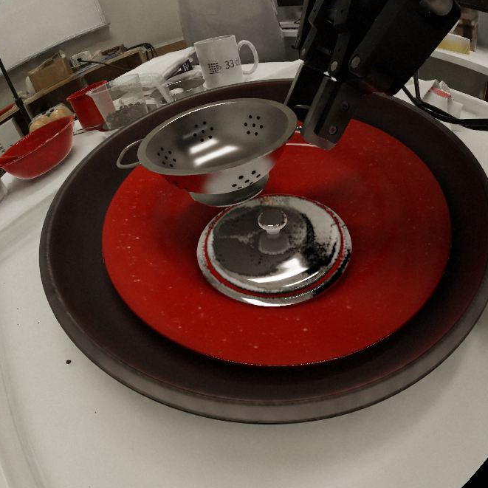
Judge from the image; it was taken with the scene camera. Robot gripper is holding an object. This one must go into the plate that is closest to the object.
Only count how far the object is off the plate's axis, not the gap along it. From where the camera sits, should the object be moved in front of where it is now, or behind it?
behind
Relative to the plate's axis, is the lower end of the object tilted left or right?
Right
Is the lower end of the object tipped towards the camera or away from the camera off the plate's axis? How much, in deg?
0°
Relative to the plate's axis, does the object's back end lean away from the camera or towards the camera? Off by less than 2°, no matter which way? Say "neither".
neither
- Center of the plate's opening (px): [274, 176]
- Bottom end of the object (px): [228, 179]
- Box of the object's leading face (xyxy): [189, 158, 268, 206]
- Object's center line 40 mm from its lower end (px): [214, 127]
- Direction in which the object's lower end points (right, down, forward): [0.30, 0.72, 0.62]
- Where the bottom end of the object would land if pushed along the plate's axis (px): [229, 187]
